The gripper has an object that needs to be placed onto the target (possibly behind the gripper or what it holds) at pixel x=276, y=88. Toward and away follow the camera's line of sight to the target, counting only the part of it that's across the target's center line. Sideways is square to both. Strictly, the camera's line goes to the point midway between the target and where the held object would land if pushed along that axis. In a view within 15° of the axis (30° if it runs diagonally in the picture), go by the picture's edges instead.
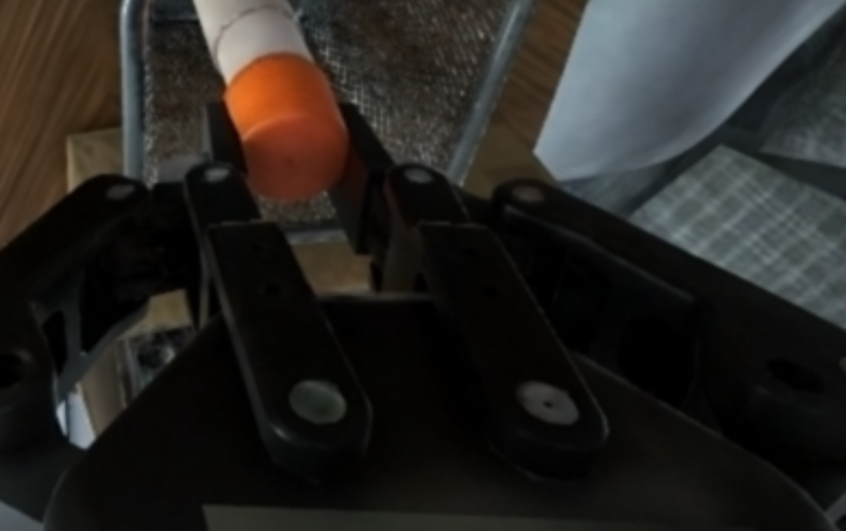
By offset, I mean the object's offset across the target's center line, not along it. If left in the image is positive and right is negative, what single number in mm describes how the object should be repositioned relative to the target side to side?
-1.0 mm
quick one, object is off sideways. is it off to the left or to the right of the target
to the left
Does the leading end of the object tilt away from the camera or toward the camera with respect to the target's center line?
Away
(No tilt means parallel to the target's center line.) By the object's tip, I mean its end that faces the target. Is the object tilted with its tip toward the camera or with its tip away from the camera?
It's tilted 6° with its tip away from the camera.
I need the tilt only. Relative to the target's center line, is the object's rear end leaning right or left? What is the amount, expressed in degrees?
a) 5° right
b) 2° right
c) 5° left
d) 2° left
c
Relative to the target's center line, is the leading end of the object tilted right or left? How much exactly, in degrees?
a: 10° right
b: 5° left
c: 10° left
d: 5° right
d
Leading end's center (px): (276, 99)
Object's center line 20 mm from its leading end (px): (289, 148)
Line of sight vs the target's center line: 41°
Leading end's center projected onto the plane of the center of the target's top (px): (272, 91)
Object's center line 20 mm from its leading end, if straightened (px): (299, 152)
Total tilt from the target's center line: 8°
